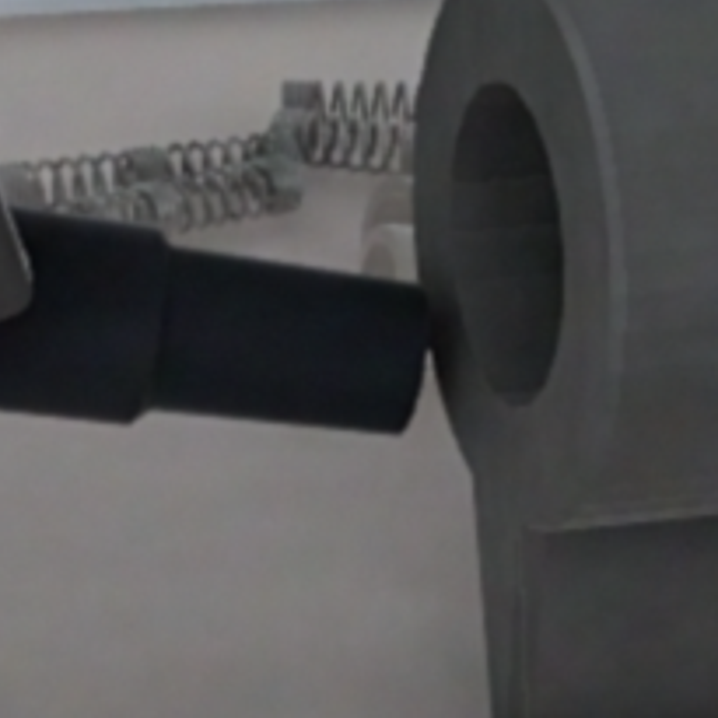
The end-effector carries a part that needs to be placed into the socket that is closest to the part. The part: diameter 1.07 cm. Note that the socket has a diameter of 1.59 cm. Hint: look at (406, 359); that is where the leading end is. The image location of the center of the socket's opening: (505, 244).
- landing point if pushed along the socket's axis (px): (447, 355)
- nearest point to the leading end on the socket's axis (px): (461, 248)
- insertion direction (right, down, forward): [0.98, -0.10, 0.16]
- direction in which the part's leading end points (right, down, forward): [0.99, 0.12, 0.11]
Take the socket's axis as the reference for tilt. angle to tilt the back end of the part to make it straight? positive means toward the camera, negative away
+3°
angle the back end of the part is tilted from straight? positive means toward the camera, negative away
-3°
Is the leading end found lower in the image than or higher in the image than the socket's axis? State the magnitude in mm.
lower, 5.3 mm
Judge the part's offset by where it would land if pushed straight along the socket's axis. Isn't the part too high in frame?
No
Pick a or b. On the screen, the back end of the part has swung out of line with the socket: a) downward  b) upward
b
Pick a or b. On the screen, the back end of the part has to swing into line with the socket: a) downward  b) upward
a
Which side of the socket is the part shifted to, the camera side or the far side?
The far side, 10.0 mm.
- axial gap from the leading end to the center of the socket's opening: 2.2 mm
